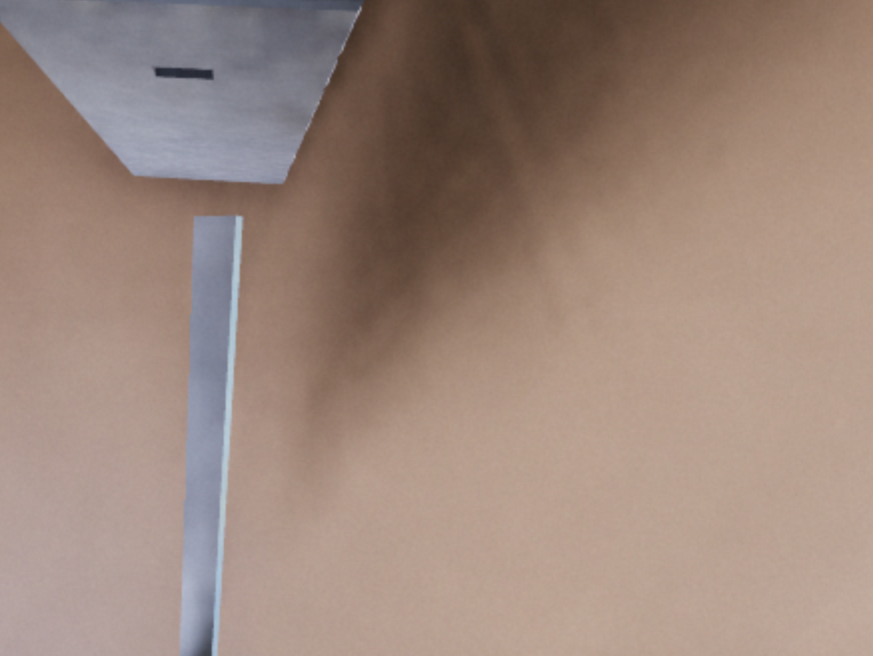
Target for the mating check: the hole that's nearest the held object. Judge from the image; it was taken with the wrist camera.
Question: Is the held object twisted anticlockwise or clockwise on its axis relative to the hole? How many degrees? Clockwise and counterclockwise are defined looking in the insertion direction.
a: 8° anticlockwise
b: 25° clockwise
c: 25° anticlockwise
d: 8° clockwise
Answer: c

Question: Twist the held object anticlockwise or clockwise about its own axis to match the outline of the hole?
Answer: clockwise
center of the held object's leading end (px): x=218, y=216
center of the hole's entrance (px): x=183, y=73

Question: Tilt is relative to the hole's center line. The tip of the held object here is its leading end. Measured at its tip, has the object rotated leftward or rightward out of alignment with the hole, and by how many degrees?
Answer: Leftward, 2°

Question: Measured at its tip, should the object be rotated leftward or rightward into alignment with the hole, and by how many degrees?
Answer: Rightward, 2°

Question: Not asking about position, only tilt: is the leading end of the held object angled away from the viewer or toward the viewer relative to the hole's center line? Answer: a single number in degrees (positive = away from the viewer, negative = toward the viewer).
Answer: -1
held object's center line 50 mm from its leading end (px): x=202, y=564
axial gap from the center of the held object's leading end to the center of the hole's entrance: 15.6 mm
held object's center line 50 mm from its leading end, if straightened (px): x=193, y=565
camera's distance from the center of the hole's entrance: 8.2 cm

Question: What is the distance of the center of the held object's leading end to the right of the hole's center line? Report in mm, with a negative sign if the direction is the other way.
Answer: 5.3

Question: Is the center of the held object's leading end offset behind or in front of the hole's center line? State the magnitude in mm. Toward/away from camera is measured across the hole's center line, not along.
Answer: in front, 0.6 mm
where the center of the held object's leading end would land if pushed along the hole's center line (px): x=228, y=74
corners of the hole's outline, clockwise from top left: x=152, y=66, x=212, y=69, x=213, y=79, x=155, y=76
